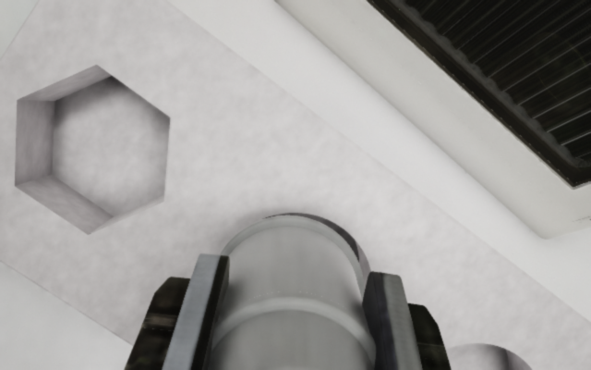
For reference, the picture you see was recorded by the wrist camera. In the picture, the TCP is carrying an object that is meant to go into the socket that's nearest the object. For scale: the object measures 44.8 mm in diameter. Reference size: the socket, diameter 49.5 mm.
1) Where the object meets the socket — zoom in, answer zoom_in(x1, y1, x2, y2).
zoom_in(70, 20, 420, 370)
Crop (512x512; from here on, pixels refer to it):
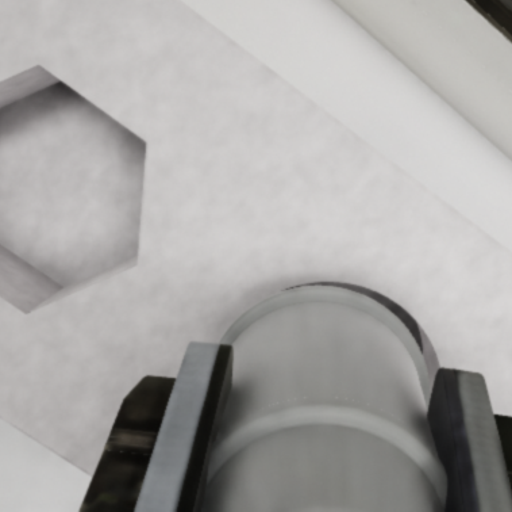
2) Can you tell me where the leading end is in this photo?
(317, 392)
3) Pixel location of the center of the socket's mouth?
(326, 396)
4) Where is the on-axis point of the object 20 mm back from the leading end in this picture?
(318, 434)
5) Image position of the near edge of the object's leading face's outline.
(306, 284)
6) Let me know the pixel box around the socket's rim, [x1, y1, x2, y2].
[208, 282, 442, 506]
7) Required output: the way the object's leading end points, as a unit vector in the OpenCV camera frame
[-0.03, -0.16, 0.99]
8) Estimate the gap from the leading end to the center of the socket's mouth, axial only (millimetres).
5.4
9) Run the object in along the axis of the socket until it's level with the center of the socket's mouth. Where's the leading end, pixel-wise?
(316, 382)
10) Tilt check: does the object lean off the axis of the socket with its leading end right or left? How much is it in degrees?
0.8° right
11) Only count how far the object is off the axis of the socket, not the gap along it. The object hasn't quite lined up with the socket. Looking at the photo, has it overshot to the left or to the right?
It has overshot to the left.
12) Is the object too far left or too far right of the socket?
left
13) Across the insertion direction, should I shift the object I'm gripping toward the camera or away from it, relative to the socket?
I should shift it away from the camera.
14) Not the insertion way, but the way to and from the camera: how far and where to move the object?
3.3 mm farther from the camera
